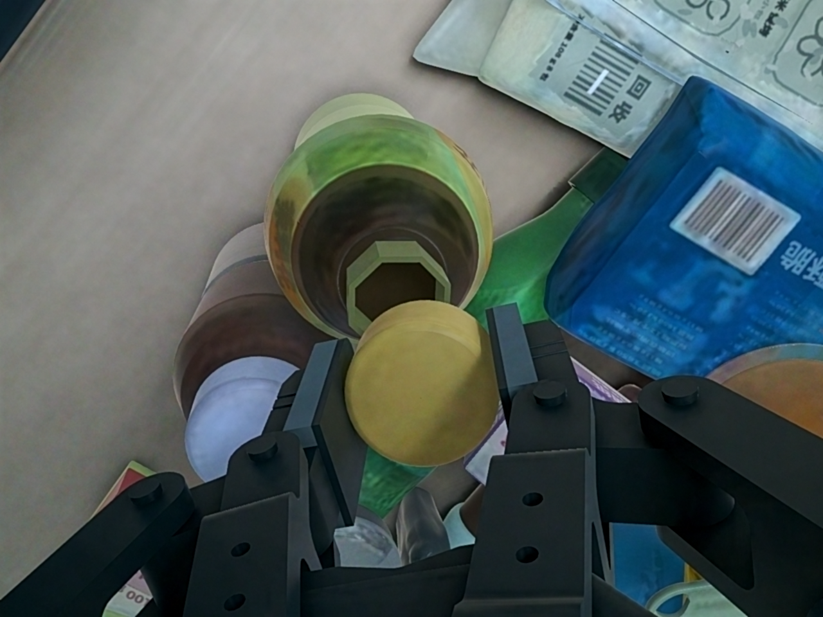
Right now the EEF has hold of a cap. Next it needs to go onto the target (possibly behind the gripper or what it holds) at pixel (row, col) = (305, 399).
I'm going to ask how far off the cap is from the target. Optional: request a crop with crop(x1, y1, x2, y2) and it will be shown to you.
crop(210, 160, 540, 490)
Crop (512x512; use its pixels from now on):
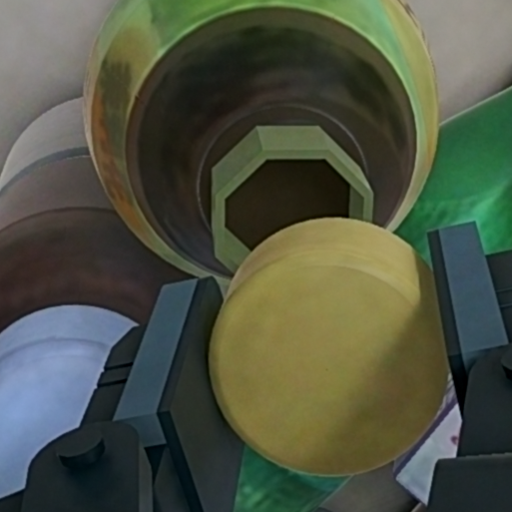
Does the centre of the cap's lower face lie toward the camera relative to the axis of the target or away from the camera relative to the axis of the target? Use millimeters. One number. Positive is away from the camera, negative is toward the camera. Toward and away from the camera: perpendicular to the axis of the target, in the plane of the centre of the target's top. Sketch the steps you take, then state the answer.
Leading end at (336, 324), target at (294, 225)
Gap along the axis ≈ 20.5 mm
Pushed straight on, it lands at (317, 266)
Its miss has a component of 46.6 px away from the camera
Scale that way ≈ 6.05 px/mm
Offset = 46.6 / 6.05 = 7.7 mm
=> 7.7
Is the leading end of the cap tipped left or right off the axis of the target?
right
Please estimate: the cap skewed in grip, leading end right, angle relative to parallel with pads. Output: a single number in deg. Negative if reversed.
1
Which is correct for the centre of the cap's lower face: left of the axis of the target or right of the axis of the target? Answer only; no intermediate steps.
right
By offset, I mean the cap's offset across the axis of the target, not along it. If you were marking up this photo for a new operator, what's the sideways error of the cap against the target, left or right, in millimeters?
Right, 1.6 mm
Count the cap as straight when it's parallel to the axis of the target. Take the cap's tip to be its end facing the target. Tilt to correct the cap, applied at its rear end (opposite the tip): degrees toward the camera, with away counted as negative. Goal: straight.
-9°
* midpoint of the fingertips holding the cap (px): (334, 335)
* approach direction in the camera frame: [-0.12, -0.35, 0.93]
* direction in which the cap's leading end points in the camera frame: [0.08, -0.26, 0.96]
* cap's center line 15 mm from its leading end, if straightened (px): (352, 375)
